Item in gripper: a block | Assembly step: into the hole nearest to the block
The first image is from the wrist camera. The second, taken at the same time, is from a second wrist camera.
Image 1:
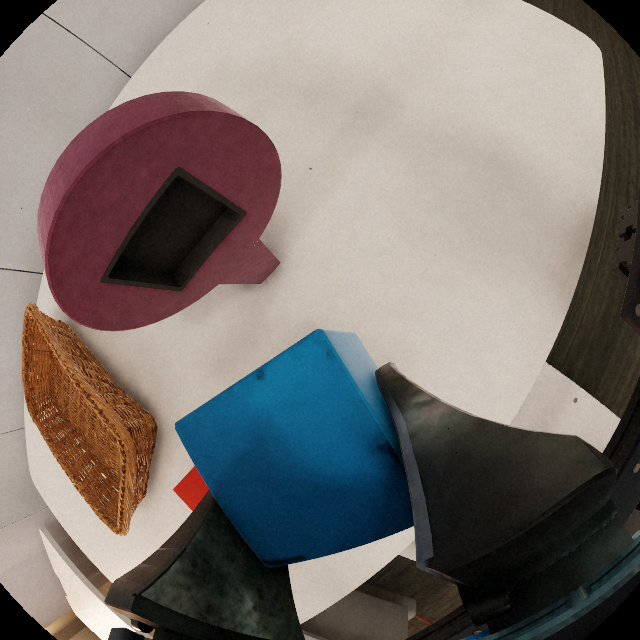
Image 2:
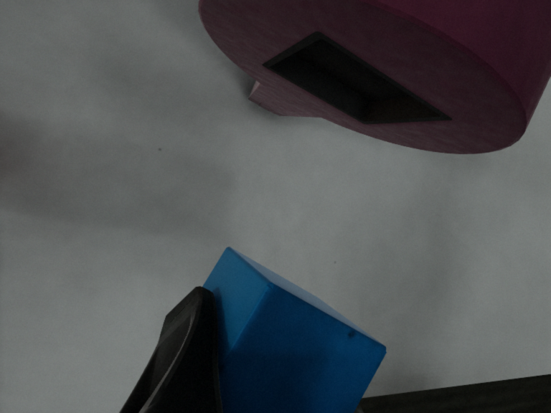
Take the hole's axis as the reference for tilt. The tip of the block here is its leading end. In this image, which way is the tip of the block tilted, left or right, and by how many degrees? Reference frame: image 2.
Right, 7 degrees
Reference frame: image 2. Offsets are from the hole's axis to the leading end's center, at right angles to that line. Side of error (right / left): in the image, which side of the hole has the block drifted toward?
Right
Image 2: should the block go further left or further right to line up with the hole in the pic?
further left
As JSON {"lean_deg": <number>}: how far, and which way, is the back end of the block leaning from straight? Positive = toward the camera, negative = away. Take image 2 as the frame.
{"lean_deg": 8}
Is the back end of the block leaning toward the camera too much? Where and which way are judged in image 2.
Yes
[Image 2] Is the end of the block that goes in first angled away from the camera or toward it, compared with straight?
away
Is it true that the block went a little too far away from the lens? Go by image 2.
No
